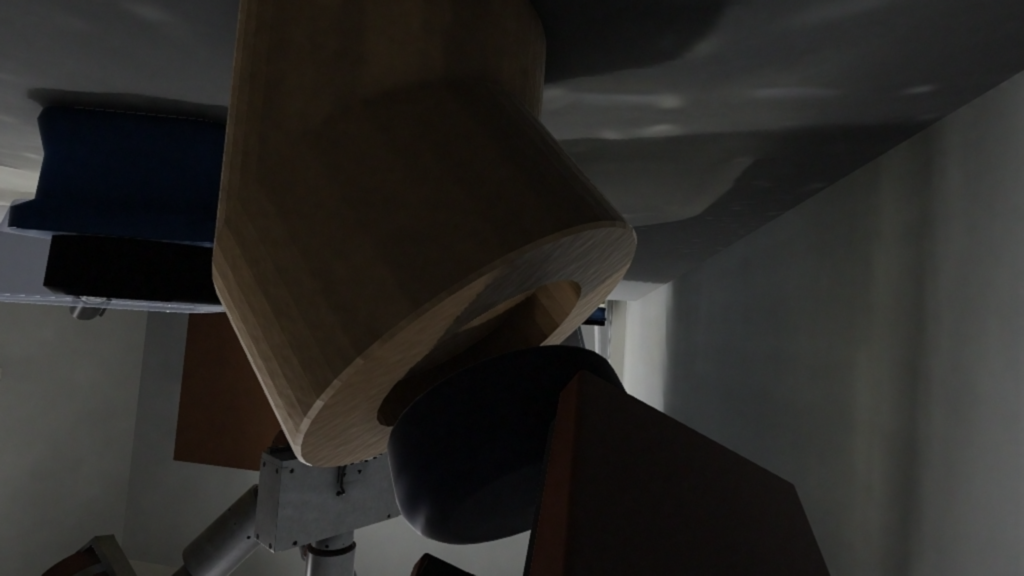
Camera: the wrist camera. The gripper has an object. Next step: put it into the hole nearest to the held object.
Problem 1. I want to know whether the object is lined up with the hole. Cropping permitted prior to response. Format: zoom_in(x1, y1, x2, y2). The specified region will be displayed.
zoom_in(300, 126, 750, 576)
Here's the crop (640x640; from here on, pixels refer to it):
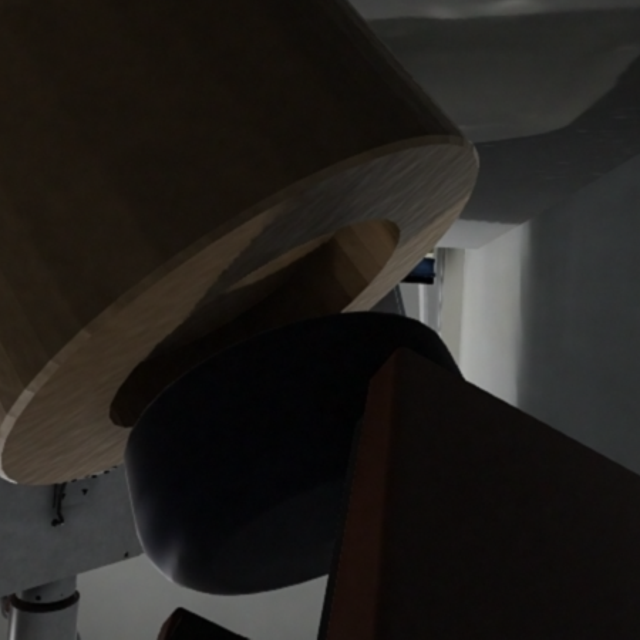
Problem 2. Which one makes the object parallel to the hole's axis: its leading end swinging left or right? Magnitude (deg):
12° left
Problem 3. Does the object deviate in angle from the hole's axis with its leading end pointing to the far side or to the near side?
Far side
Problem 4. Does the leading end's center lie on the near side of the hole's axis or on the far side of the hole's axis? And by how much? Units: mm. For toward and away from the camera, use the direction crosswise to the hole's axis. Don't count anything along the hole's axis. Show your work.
Leading end at (291, 414), hole at (263, 328)
Gap along the axis ≈ 8.9 mm
Pushed straight in, it lands at (244, 342)
Its miss has a component of 0.9 px to the far side
Scale that way ≈ 2.36 px/mm
Offset = 0.9 / 2.36 = 0.4 mm
So: 0.4 mm to the far side
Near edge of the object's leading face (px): (250, 331)
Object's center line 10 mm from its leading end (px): (325, 507)
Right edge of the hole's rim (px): (400, 236)
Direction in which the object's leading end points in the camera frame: [-0.33, -0.71, 0.63]
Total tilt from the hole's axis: 22°
